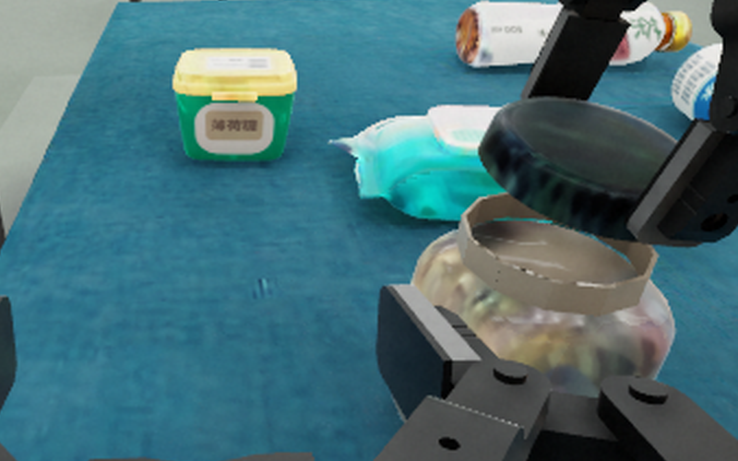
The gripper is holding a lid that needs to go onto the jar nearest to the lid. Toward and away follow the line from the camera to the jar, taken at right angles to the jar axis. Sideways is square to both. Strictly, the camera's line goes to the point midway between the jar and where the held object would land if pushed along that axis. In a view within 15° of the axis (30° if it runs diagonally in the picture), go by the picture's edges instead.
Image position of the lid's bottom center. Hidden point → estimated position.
(577, 177)

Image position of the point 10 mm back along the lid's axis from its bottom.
(592, 153)

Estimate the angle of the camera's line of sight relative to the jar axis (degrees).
61.2°

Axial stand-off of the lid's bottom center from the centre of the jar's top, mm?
20 mm

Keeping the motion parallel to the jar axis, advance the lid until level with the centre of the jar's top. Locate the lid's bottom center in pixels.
(562, 225)

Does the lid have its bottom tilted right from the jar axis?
no

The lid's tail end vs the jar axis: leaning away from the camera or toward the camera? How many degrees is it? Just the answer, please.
toward, 2.5°

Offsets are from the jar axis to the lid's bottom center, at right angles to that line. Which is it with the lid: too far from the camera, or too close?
Too far from the camera, 7 mm.

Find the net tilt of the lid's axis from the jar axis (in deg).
11.9°
